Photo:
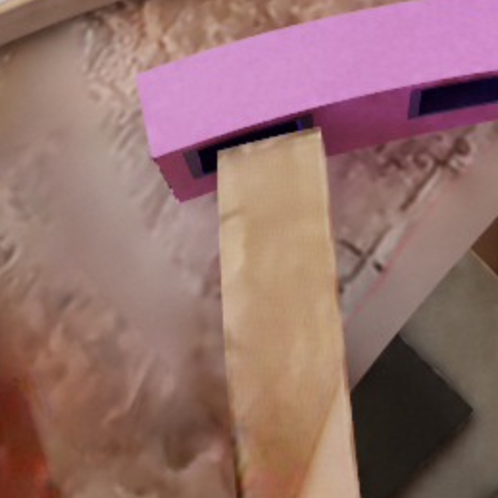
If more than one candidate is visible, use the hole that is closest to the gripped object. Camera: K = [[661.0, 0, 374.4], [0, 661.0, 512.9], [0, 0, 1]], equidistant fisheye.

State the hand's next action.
Swing the gripped object's rear end 11° right, pivoting on its leading end. Twist it 6° clockwise, as seen from its rear end. Move the gripped object 6 mm left and 1 mm away from the camera. Then slide it straight in.
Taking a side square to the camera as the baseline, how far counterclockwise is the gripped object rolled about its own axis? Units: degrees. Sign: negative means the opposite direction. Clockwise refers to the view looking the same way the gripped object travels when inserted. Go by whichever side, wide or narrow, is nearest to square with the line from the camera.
+12
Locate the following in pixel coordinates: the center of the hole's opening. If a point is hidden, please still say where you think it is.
(250, 146)
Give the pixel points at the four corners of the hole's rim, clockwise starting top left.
(193, 151), (300, 118), (304, 142), (203, 174)
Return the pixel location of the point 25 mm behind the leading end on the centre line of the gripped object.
(276, 210)
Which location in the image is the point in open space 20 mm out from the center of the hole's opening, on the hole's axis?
(264, 194)
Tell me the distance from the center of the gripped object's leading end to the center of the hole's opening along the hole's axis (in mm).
3 mm
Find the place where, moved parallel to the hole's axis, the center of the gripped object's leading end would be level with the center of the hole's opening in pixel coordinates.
(269, 139)
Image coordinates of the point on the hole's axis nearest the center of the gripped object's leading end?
(252, 153)
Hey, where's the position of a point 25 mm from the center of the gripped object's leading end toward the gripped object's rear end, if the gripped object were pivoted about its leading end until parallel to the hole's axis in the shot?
(290, 207)
